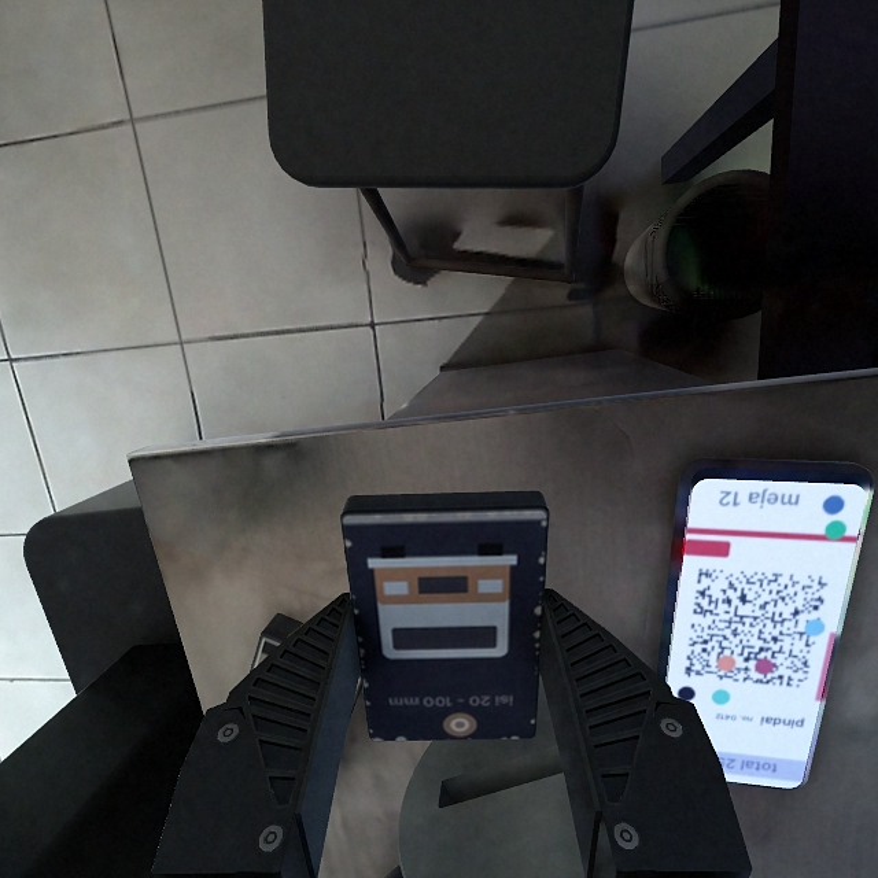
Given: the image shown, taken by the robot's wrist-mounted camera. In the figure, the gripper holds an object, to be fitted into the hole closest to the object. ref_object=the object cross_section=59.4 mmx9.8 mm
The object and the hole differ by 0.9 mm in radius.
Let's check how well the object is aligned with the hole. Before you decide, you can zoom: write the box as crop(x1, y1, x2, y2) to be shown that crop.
crop(150, 358, 670, 878)
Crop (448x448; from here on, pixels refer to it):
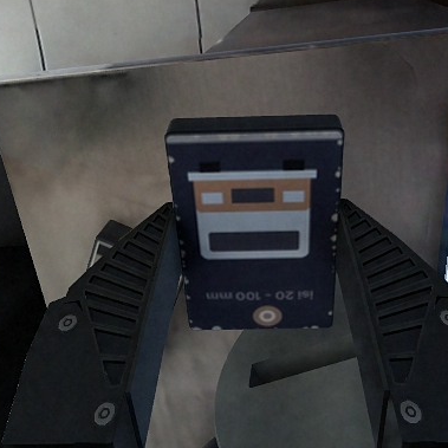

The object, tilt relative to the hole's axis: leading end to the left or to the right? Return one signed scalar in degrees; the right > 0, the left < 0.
-20

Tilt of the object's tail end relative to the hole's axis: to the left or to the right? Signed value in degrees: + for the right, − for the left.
+20

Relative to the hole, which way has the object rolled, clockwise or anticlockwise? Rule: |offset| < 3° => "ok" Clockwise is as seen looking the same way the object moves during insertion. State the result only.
Anticlockwise

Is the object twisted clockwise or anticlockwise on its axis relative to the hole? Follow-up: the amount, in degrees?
Anticlockwise, 6°

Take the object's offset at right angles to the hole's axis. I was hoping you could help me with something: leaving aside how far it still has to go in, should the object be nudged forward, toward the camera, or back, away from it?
forward

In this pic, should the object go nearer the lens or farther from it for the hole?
Nearer

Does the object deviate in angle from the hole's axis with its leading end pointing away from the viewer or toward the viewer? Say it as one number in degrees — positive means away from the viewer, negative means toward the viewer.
+22

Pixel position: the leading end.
(260, 319)

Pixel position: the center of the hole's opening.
(312, 357)

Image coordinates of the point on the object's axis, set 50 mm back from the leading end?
(257, 228)

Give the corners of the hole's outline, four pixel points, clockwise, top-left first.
(251, 364), (377, 325), (381, 349), (248, 388)

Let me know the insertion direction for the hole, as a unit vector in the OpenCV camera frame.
[0.48, 0.86, 0.15]

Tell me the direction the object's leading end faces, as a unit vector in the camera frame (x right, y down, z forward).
[0.03, 0.92, 0.39]

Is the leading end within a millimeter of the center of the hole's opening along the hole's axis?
No

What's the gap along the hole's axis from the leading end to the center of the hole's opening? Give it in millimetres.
25.9 mm

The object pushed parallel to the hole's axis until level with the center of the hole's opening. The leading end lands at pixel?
(289, 366)
